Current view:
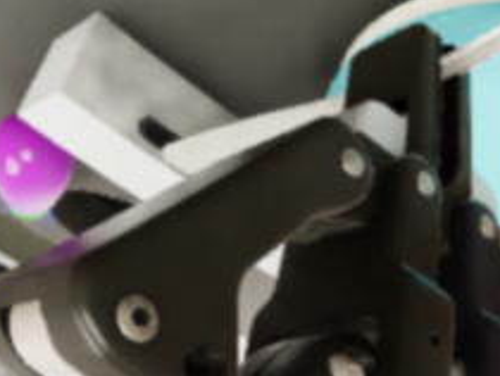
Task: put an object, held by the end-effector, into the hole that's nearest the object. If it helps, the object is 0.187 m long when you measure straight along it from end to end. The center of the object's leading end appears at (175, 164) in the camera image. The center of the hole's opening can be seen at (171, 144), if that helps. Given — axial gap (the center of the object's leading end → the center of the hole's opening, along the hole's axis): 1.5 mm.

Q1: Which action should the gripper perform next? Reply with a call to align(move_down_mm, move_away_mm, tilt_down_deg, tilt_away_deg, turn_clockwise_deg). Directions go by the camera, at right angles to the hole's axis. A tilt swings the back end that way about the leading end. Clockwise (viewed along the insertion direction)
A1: align(-5.9, 2.8, 0, -1, 0)
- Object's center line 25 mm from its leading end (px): (231, 143)
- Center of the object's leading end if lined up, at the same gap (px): (174, 143)
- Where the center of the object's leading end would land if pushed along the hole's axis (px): (172, 165)
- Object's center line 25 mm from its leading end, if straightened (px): (230, 144)
